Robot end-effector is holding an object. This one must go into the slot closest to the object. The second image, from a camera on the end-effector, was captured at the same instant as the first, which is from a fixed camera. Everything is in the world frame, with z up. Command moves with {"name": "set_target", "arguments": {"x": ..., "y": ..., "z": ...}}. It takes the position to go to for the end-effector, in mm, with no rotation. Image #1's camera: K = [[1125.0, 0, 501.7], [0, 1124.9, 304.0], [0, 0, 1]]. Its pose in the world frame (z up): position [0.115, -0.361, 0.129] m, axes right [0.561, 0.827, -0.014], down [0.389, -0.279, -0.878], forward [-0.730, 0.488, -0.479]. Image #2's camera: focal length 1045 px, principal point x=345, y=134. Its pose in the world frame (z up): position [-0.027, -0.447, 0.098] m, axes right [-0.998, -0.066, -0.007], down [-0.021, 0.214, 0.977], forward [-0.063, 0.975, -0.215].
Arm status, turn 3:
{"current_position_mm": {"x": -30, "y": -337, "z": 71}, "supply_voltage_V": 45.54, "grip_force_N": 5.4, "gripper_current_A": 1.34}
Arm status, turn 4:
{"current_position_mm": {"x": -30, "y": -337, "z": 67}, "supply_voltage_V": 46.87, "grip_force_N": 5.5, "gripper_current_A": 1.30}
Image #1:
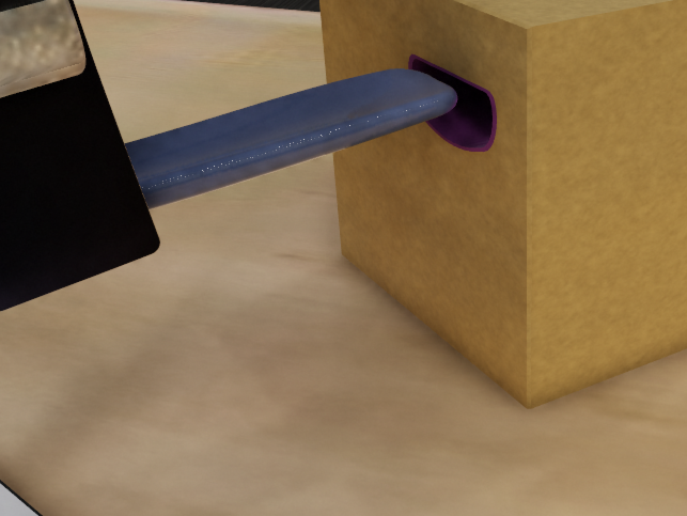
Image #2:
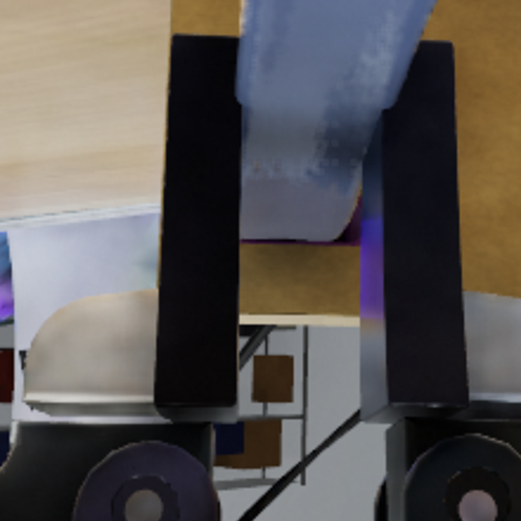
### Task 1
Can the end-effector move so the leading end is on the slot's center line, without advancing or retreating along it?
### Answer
{"name": "set_target", "arguments": {"x": -31, "y": -337, "z": 63}}

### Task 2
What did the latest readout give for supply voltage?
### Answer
46.87 V

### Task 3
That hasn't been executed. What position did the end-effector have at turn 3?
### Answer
{"x": -30, "y": -337, "z": 71}
